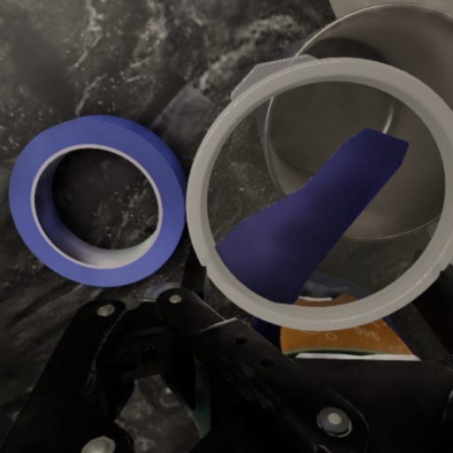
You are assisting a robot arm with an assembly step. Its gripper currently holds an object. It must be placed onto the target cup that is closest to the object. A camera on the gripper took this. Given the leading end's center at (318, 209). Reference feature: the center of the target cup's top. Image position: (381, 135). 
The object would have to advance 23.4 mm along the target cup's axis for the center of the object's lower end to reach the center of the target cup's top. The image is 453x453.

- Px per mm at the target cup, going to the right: 2.7
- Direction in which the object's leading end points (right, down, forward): [0.03, -0.36, 0.93]
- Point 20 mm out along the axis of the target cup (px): (401, 144)
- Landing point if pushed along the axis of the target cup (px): (307, 190)
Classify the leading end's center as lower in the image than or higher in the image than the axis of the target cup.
Lower
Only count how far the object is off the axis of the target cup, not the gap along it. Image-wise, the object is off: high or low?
Low
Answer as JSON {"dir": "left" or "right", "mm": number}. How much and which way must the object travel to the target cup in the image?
{"dir": "right", "mm": 26}
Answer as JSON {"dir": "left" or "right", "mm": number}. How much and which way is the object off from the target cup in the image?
{"dir": "left", "mm": 26}
